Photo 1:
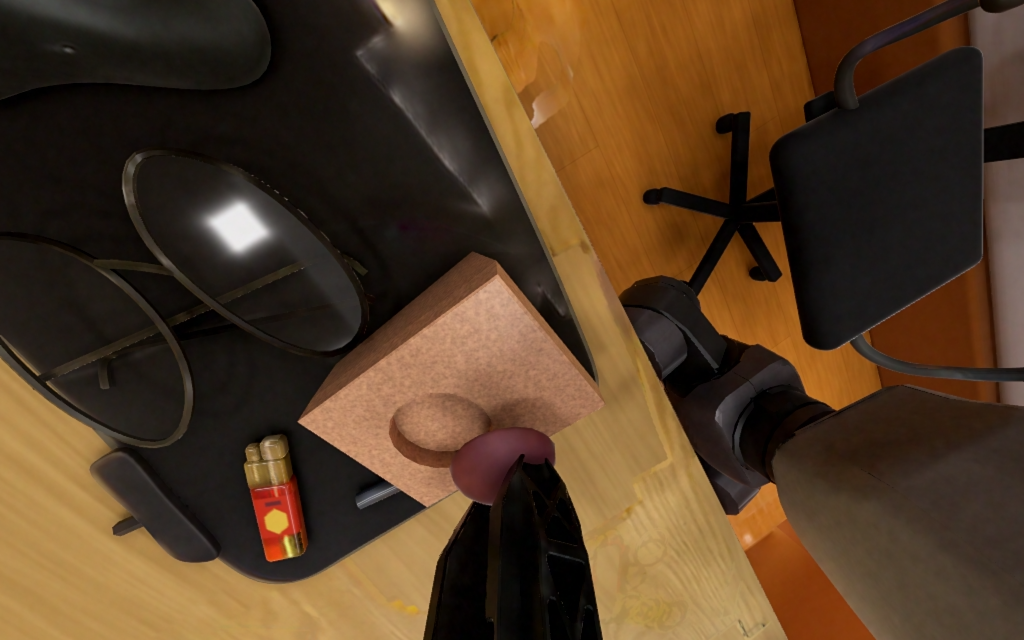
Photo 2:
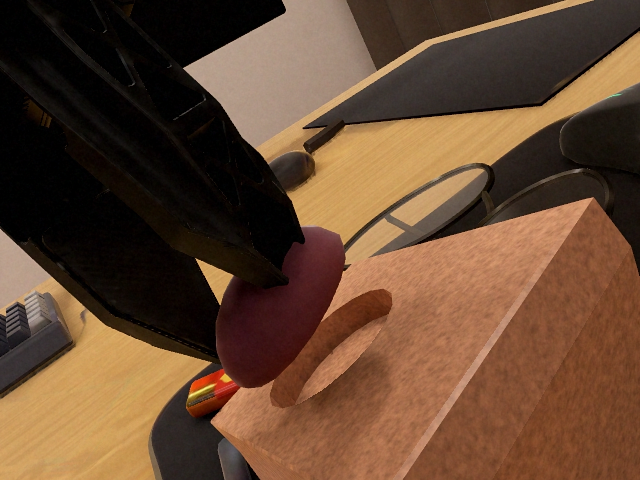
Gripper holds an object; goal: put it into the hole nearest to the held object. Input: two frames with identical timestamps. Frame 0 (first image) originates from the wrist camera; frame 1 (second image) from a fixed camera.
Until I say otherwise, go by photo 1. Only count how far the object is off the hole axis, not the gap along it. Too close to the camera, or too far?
Too close.

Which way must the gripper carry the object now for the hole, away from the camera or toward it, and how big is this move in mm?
Away from the camera, 10.2 mm.

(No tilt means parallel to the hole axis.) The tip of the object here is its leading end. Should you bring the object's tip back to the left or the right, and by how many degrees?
The right, 9°

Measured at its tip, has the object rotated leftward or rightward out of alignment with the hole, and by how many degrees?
Leftward, 9°

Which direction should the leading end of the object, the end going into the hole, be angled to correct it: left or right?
right

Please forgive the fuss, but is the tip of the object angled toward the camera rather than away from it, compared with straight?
Yes

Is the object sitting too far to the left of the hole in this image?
No

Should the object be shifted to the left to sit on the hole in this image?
Yes

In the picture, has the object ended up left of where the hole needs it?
No
